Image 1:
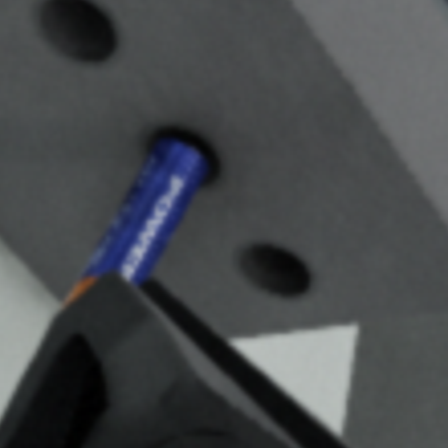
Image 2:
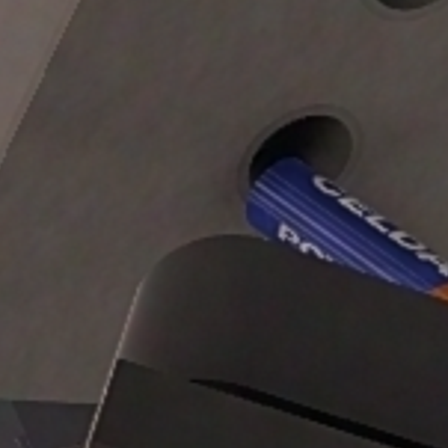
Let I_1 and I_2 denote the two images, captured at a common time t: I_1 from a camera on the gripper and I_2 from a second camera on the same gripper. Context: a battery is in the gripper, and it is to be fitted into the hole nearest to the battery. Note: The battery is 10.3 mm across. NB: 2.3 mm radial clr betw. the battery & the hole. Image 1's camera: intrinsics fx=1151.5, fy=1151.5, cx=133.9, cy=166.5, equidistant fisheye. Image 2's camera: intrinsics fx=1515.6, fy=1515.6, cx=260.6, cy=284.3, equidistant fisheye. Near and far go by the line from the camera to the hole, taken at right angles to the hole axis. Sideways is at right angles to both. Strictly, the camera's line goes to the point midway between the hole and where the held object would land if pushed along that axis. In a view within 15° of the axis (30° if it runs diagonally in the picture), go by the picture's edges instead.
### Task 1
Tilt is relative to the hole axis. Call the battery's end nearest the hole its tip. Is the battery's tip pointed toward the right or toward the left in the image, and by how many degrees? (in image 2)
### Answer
Toward the left, 18°
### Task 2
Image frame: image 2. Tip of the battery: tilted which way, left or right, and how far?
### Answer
18° to the left
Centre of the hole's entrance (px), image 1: (182, 157)
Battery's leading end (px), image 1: (184, 151)
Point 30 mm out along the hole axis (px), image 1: (114, 280)
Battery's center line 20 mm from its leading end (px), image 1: (131, 248)
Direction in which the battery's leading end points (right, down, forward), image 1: [0.47, -0.83, 0.31]
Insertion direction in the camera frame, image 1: [0.40, -0.69, 0.60]
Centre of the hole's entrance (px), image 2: (300, 161)
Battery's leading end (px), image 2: (271, 190)
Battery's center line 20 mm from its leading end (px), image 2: (387, 272)
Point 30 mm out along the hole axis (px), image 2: (411, 320)
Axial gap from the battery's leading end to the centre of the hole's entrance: 3.1 mm
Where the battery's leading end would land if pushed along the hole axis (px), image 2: (261, 175)
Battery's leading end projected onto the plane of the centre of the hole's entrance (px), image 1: (191, 139)
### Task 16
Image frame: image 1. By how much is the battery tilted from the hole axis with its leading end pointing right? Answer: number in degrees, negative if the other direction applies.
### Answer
0
